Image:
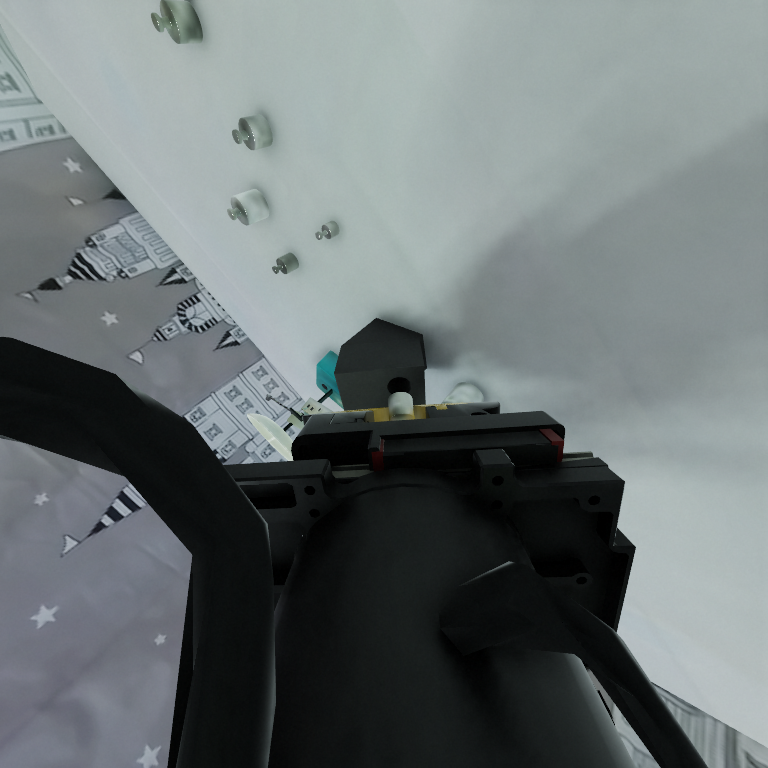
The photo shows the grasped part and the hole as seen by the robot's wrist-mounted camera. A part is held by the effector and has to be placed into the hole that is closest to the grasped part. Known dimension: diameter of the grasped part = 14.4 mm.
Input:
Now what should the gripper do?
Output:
Tilt the part's back end 14.2° toward the viewer, pivoting on its leading end. Shift the part 1.6 mm away from the viewer. Then push it straight in.
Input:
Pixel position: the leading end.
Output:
(400, 398)
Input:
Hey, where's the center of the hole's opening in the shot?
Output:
(399, 386)
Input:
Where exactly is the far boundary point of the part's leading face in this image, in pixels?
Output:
(400, 405)
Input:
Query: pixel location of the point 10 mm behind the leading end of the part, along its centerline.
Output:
(401, 413)
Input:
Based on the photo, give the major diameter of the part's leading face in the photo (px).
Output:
24
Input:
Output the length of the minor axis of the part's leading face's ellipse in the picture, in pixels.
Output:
14
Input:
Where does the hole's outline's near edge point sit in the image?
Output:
(398, 377)
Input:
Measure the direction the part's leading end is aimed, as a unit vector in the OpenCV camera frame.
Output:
[-0.03, -0.78, 0.63]
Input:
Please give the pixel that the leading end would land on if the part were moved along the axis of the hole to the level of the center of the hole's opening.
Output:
(399, 384)
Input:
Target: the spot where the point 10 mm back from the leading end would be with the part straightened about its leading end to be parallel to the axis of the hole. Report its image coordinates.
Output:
(400, 410)
